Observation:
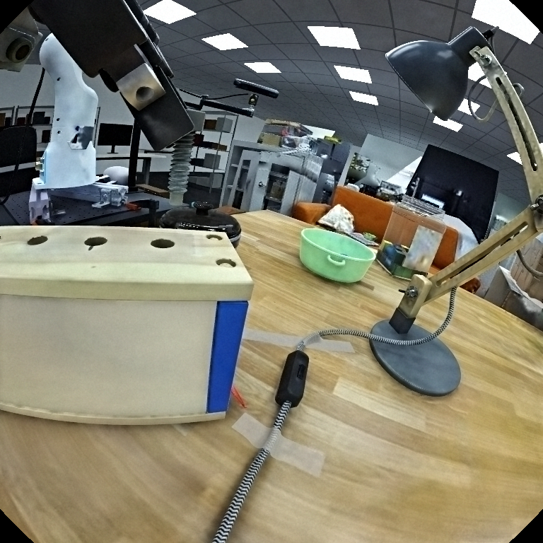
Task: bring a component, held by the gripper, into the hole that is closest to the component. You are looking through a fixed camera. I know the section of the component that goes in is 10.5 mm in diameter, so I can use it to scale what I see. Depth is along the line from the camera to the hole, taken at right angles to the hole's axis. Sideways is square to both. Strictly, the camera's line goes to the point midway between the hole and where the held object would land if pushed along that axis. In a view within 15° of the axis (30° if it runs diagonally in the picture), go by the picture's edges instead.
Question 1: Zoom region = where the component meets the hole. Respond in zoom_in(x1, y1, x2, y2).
zoom_in(110, 150, 250, 290)
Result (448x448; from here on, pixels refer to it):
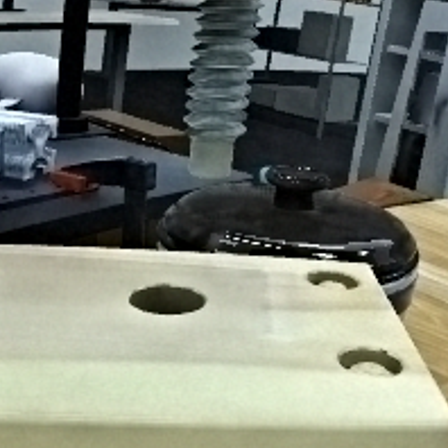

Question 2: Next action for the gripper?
Tilt the component's upper end 3° away from the camera, pivoting on its leading end. Shift the component 0.6 cm left and 0.4 cm toward the camera. Then slide it straight in.
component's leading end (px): x=209, y=173
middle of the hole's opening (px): x=167, y=298
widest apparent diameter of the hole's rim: 76 px
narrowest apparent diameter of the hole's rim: 30 px
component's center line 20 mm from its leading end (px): x=222, y=60
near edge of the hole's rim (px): x=165, y=314

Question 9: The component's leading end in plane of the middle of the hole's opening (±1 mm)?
no
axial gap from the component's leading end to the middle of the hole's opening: 2.2 cm
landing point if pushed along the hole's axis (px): x=198, y=292
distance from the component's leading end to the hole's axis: 0.7 cm
